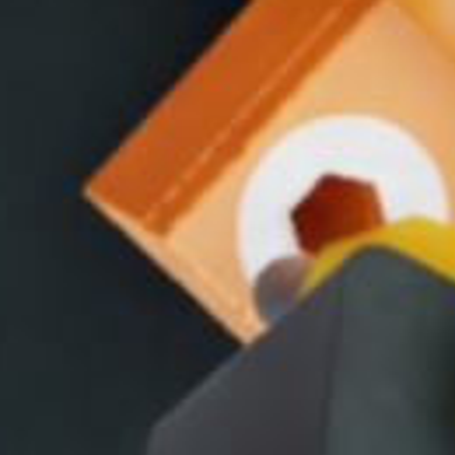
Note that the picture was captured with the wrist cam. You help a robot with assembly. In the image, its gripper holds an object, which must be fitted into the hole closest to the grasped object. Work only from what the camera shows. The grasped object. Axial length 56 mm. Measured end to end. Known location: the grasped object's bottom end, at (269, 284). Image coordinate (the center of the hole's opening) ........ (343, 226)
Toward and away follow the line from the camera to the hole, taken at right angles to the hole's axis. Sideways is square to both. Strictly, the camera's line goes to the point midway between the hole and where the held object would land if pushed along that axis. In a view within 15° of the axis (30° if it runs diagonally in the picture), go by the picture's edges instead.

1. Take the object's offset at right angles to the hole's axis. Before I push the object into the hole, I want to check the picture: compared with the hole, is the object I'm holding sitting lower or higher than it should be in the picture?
lower

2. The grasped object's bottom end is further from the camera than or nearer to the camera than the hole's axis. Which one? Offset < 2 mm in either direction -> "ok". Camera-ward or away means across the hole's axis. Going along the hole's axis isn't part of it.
nearer

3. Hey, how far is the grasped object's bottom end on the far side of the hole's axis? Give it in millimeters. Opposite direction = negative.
-5.5
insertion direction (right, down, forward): [-0.30, -0.21, 0.93]
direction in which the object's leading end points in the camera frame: [-0.31, -0.18, 0.93]
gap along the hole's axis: 7.1 mm
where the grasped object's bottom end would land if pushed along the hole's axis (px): (235, 265)
